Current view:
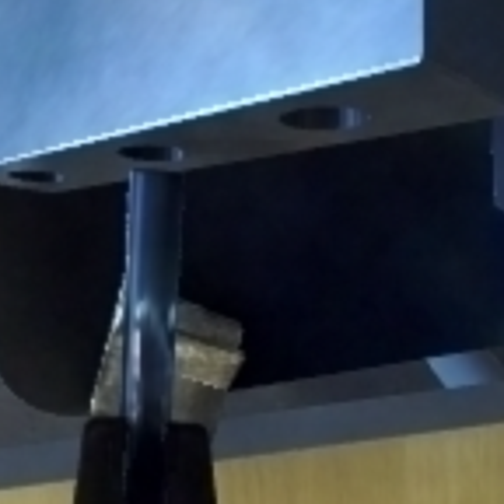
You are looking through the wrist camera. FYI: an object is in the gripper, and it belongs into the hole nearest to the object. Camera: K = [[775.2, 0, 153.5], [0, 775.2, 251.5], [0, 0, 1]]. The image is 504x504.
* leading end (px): (157, 170)
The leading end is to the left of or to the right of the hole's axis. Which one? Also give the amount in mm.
right, 0.8 mm
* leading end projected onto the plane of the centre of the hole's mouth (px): (158, 142)
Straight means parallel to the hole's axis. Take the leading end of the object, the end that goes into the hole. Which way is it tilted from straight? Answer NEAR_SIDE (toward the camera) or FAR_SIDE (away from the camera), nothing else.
NEAR_SIDE
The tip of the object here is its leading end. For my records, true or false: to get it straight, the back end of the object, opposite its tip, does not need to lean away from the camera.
True
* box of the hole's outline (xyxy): [116, 145, 189, 161]
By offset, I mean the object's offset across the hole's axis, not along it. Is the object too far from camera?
No
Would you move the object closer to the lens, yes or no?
No
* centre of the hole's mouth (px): (153, 153)
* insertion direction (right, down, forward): [0.04, -0.99, 0.09]
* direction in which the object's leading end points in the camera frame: [0.05, -0.99, -0.14]
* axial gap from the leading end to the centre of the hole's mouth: 4.4 mm
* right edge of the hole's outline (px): (189, 155)
